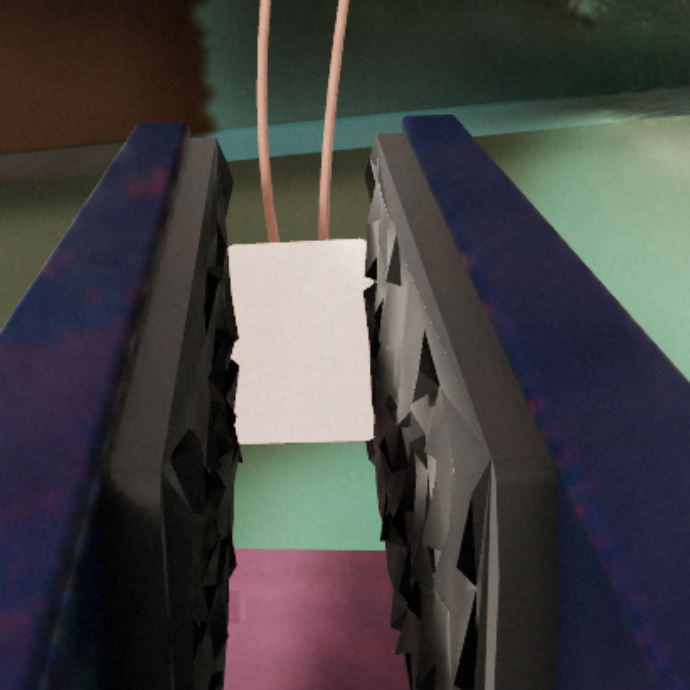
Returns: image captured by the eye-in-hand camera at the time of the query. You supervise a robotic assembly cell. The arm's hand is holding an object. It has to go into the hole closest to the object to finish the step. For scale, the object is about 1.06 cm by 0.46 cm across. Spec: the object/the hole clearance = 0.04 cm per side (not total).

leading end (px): [305, 441]
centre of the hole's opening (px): [173, 605]
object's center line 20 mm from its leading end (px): [296, 172]
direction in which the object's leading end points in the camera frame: [0.03, 1.00, -0.08]

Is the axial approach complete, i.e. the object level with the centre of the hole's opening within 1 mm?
no
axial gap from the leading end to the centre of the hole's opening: 14.9 mm
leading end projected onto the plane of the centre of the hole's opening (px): [300, 625]
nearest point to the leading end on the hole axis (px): [174, 425]

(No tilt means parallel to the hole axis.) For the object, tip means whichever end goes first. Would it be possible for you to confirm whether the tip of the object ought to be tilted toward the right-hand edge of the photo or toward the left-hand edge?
It ought to be tilted toward the left-hand edge.

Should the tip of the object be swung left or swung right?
It should be swung left.

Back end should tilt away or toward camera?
toward

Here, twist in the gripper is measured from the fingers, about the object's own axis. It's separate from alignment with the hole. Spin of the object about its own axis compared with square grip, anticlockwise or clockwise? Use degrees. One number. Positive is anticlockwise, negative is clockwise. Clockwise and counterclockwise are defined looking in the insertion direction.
-8

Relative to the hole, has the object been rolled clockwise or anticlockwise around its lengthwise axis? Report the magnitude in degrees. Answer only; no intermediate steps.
10 degrees clockwise

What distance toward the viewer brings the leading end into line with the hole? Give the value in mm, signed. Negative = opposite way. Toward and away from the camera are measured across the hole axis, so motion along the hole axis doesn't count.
-2.9

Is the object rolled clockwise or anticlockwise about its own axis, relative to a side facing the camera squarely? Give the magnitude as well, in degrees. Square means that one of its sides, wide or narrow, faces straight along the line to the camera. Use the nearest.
7 degrees clockwise
